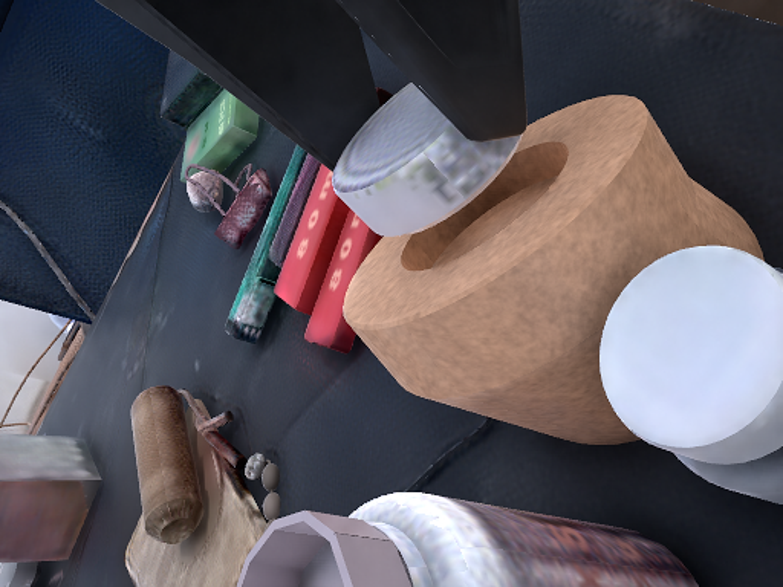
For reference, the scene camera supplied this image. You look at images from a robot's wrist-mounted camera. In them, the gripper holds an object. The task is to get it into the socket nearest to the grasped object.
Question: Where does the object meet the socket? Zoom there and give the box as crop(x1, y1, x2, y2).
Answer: crop(370, 30, 670, 330)
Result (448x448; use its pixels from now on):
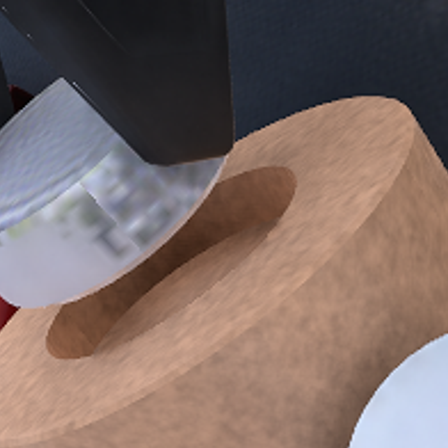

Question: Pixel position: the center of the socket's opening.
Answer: (164, 260)

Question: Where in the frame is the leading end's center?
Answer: (117, 210)

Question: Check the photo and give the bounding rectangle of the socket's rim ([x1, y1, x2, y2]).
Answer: [46, 165, 296, 359]

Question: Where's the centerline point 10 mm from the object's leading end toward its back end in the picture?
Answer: (69, 152)

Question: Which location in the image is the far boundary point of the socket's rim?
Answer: (141, 229)

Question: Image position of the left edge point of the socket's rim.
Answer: (44, 349)

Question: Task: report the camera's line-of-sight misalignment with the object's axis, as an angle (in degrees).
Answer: 67.9°

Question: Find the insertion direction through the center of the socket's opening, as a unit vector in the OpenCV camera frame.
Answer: [0.60, 0.74, 0.31]

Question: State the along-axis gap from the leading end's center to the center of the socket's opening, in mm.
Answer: 8.7 mm

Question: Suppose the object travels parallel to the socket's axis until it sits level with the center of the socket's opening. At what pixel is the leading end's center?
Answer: (155, 262)

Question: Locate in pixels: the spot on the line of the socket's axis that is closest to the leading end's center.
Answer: (126, 207)

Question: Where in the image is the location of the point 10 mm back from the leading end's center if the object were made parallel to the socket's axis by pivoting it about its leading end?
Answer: (71, 147)

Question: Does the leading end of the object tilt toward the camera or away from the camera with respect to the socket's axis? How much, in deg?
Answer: Away, 8.9°

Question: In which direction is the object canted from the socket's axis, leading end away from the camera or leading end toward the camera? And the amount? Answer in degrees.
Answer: Away, 8.9°

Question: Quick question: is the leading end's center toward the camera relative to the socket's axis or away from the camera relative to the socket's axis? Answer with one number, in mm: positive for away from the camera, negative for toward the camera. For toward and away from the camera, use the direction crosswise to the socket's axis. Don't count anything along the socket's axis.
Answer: 1.7

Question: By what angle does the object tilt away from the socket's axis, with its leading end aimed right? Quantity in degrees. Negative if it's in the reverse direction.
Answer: 2.9

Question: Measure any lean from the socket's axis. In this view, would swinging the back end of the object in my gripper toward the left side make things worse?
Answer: Yes

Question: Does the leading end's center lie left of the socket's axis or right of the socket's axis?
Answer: Left

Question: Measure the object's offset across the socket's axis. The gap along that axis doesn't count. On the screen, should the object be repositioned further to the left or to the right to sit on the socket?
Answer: It should be repositioned further to the right.
